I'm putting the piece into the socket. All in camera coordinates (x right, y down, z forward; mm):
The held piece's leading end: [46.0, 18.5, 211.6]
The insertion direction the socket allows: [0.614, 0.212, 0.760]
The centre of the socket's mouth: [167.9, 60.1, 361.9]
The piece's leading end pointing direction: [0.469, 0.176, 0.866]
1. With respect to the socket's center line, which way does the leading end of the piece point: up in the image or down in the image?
up
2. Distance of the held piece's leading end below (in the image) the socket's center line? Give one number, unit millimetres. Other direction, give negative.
0
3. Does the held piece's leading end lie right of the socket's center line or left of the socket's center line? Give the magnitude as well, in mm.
0 mm
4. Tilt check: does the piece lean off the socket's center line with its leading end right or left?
left
